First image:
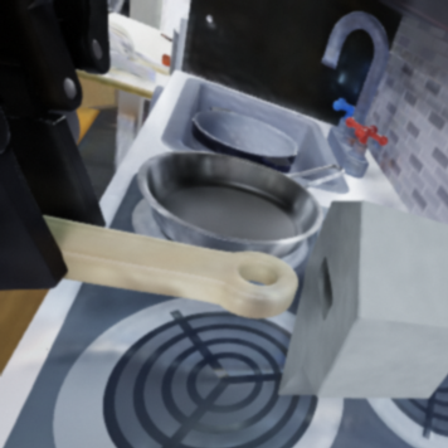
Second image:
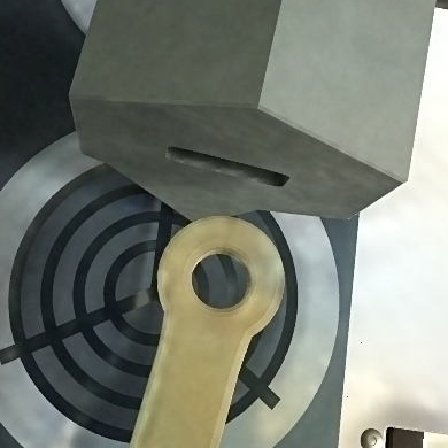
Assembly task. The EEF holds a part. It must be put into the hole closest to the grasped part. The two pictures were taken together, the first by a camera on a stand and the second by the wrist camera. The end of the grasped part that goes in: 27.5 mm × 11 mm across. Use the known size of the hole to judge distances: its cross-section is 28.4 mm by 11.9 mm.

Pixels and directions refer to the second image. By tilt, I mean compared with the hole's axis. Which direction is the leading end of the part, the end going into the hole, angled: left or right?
right
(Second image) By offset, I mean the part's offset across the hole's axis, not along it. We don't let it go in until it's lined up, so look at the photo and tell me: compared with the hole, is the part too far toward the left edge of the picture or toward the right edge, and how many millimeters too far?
Toward the right edge, 5.1 mm
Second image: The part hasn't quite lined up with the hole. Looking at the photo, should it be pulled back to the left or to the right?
It should be pulled back to the left.
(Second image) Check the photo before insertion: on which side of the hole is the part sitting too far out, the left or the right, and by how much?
The right, 5.1 mm
